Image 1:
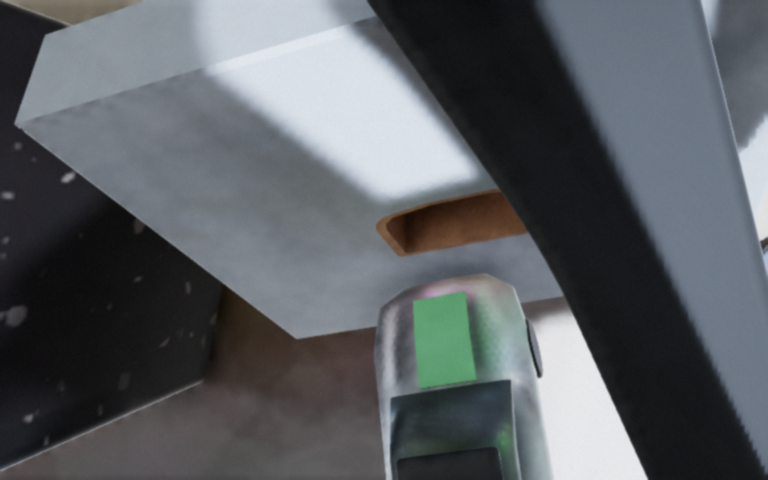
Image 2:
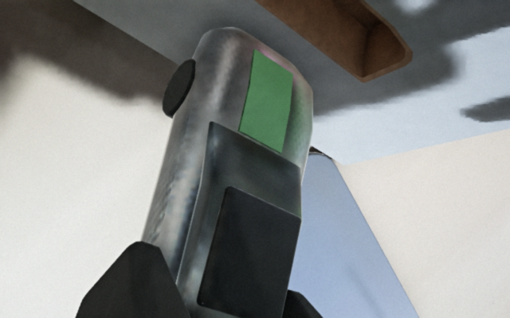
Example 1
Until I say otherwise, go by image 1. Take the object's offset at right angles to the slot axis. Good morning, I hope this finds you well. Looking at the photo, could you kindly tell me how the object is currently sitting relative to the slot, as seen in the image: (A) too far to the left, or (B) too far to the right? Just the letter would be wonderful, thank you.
A
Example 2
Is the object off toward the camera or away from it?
away
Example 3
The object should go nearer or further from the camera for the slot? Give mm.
Nearer, 11 mm.
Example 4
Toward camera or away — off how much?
11 mm away from the camera.
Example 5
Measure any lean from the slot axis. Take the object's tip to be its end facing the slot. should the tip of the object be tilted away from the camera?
yes
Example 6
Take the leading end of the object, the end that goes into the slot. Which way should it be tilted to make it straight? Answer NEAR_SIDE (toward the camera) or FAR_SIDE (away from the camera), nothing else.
FAR_SIDE
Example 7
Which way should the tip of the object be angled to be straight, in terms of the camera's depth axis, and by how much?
Away from the camera, 3°
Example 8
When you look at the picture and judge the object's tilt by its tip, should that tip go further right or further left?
The tip should go further right.
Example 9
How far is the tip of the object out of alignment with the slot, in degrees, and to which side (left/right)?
2 degrees, left
